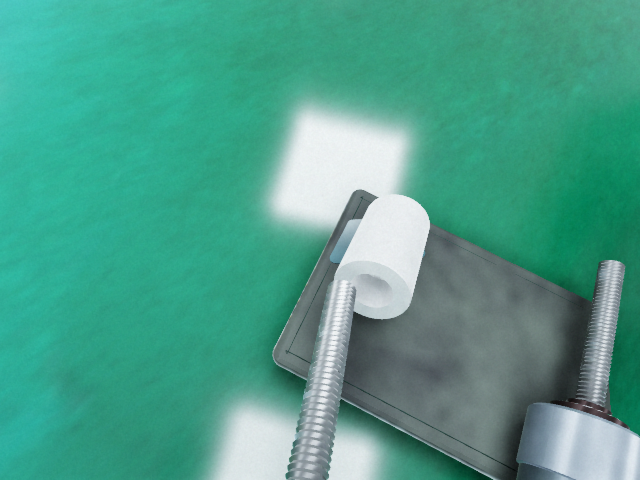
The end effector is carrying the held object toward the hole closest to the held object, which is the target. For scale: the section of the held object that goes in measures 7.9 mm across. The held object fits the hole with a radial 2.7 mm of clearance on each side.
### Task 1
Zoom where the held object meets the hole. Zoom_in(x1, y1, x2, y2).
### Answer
zoom_in(280, 210, 470, 400)
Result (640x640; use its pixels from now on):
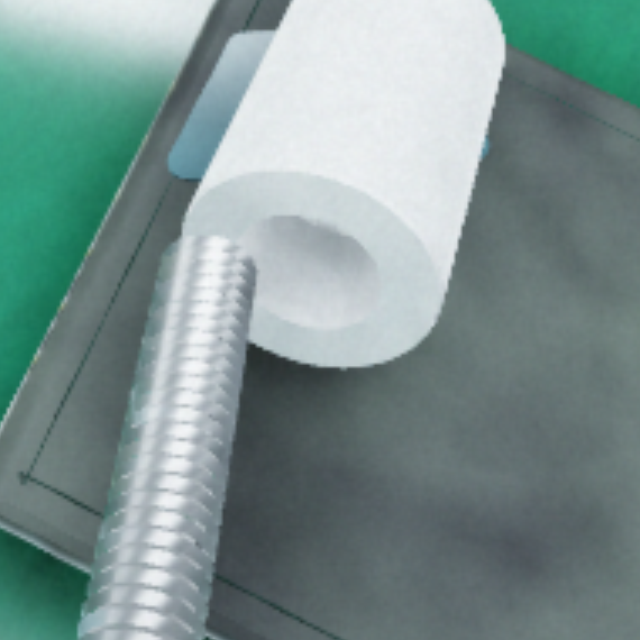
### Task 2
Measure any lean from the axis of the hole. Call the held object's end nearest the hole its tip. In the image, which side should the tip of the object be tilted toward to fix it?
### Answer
Right
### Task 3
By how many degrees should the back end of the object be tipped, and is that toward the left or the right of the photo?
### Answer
10°, toward the left.
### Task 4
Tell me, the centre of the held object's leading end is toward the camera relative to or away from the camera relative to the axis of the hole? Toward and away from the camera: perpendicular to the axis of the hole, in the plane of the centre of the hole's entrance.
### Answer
toward
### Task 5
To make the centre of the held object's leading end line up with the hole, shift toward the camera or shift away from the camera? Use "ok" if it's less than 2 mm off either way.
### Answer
away
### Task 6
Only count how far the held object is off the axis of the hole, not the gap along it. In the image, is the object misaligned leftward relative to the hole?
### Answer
Yes
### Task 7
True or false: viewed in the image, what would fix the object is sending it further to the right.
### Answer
True
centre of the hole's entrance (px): (306, 273)
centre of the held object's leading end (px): (208, 270)
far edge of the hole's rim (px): (285, 320)
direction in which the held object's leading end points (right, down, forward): [0.18, -0.63, 0.75]
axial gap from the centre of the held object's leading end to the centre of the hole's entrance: 8.7 mm
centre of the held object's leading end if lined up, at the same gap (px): (280, 344)
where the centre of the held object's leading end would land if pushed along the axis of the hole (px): (239, 202)
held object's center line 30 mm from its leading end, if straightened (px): (65, 583)
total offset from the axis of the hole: 9.1 mm
